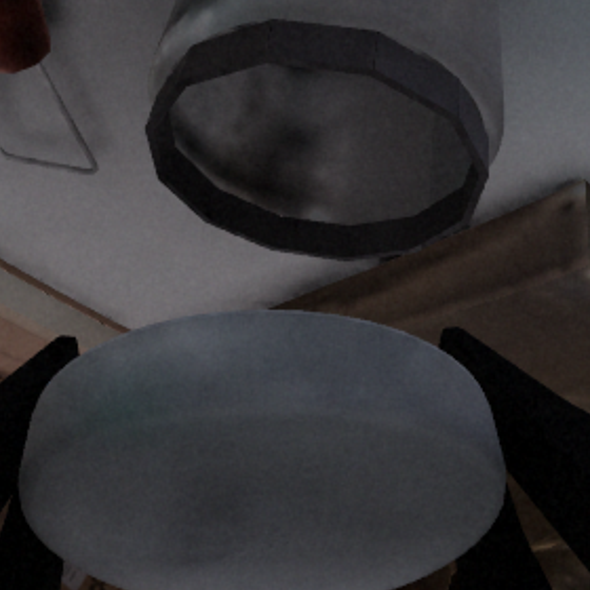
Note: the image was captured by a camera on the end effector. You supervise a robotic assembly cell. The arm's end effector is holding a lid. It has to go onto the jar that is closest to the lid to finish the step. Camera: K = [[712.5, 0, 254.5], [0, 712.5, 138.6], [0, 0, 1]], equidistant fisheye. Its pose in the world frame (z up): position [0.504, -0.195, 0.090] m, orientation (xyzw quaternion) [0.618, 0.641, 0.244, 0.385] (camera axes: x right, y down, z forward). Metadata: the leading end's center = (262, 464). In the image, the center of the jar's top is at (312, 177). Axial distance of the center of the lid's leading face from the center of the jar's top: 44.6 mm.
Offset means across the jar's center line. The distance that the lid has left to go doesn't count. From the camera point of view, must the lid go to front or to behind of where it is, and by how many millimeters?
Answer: To front, 2 mm
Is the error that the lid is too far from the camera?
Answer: Yes
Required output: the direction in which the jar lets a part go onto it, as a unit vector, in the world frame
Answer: [0.00, 0.00, -1.00]
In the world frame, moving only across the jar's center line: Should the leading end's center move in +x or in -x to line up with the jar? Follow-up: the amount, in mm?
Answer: -x, 2 mm
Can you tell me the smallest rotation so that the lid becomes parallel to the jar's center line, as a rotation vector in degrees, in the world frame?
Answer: [12, 20, 0]
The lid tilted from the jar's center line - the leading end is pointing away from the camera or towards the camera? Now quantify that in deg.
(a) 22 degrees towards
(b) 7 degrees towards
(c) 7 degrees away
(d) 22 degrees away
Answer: d
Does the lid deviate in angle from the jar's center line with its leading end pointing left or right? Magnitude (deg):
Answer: left, 10 degrees
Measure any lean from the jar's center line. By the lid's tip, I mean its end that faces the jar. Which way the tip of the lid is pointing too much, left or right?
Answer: It points too much to the left.
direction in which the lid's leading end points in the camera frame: [-0.01, -0.54, 0.84]
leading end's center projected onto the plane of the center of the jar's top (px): (314, 186)
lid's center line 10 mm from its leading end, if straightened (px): (247, 537)
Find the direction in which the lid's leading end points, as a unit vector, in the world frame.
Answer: [0.34, -0.21, -0.92]
